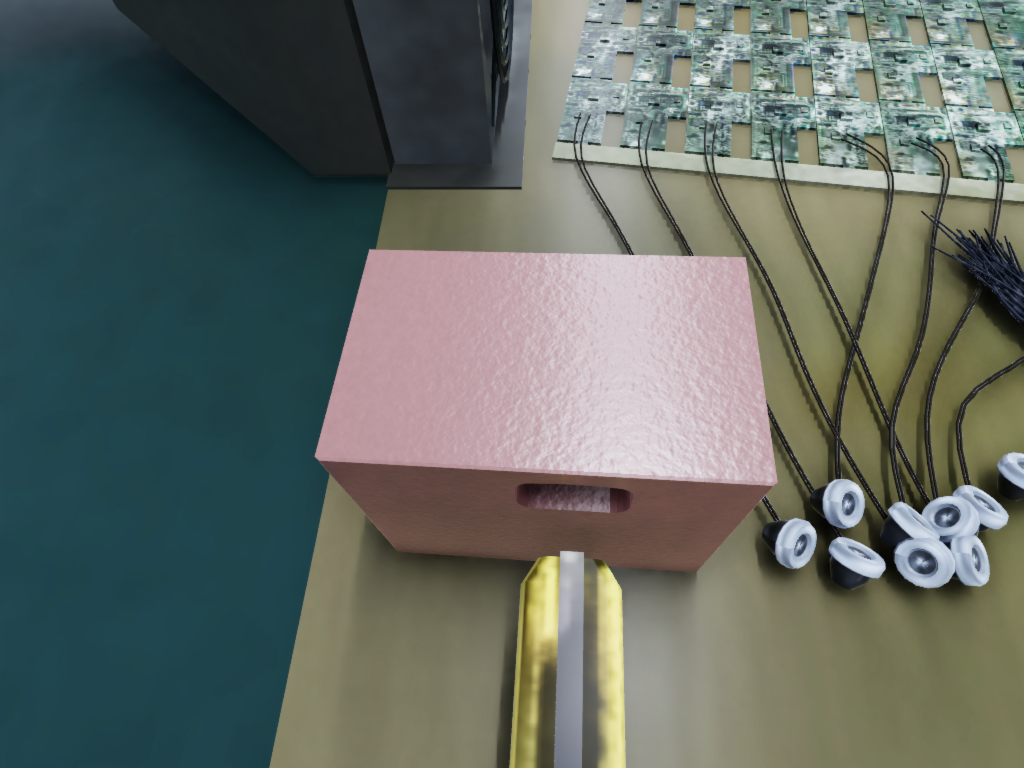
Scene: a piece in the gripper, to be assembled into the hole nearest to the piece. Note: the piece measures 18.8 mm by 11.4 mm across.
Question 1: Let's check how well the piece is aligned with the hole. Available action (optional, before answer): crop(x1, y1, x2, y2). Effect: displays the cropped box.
crop(390, 288, 870, 768)
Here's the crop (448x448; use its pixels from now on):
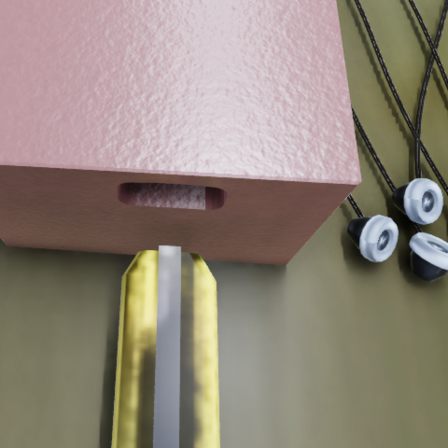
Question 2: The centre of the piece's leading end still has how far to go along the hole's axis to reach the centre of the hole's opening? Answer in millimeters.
9.0 mm
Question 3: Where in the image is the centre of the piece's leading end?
(169, 253)
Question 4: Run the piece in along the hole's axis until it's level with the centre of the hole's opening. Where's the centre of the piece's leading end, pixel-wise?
(170, 212)
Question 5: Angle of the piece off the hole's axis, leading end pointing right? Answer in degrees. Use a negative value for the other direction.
-1
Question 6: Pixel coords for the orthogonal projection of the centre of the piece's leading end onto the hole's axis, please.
(169, 240)
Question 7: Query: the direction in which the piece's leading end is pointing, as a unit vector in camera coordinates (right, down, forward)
[0.07, -0.86, 0.51]
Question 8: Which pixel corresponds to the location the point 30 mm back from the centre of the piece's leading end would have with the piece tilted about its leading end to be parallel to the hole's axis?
(163, 419)
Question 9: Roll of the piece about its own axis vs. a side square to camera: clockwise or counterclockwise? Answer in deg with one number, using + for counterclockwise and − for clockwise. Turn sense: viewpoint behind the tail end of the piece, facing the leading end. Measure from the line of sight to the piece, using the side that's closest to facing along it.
-2
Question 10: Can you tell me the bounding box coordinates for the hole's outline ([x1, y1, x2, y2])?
[116, 182, 226, 209]
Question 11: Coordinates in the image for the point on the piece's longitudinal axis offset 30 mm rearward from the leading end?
(165, 419)
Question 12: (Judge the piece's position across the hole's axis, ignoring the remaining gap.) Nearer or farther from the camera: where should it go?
nearer
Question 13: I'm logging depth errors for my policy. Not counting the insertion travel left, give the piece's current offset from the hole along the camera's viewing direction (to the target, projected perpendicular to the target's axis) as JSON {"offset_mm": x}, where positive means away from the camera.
{"offset_mm": 10.2}
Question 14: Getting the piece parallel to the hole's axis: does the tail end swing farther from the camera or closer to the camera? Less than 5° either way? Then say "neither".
neither
